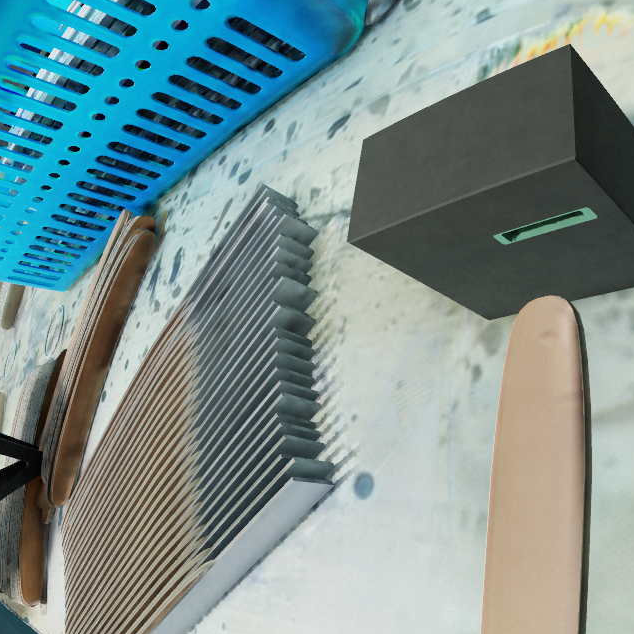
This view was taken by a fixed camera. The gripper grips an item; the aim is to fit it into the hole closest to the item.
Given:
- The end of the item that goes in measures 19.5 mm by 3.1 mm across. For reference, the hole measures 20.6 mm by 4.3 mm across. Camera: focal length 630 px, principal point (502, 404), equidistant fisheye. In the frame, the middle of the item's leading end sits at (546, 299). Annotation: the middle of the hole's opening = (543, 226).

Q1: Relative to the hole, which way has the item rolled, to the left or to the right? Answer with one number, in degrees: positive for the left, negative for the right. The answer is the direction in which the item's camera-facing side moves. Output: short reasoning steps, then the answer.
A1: Across its leading end, its midline runs from (525, 304) to (568, 295)
Matched to the hole, that would run from (526, 304) to (568, 294)
So it's rolled about 2° to the right
Answer: -2
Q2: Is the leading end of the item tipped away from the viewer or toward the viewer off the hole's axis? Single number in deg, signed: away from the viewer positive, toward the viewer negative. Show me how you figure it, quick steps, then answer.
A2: If it were straight, the item would be seen about 66° from end-on
It's seen about 63° from end-on
Its tail end leans 66 - 63 = 3° toward the viewer, so its leading end points away from the viewer
Answer: 3
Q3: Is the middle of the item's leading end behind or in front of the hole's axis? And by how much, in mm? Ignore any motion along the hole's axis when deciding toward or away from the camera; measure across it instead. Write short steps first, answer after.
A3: Leading end at (546, 299), hole at (543, 226)
Gap along the axis ≈ 17.0 mm
Pushed straight in, it lands at (546, 231)
Its miss has a component of 5.3 px away from the viewer
Scale that way ≈ 2.25 px/mm
Offset = 5.3 / 2.25 = 2.4 mm
Answer: Behind, 2.4 mm
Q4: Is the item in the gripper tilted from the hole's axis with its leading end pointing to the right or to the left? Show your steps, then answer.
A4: Leading end at (546, 299)
50 mm back along its center line: (537, 534)
If it were straight, that would be at (544, 536)
The difference has a component of 6.8 px to the left
At about 5.15 px/mm, that's 6.8 / 5.15 = 1.3 mm
Its tail end leans asin(1.3 / 50) = 1° that way, so its leading end points to the right
Answer: Right
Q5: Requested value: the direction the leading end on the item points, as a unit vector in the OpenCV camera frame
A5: [0.06, -0.95, 0.31]
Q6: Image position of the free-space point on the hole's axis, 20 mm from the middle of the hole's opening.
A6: (543, 308)
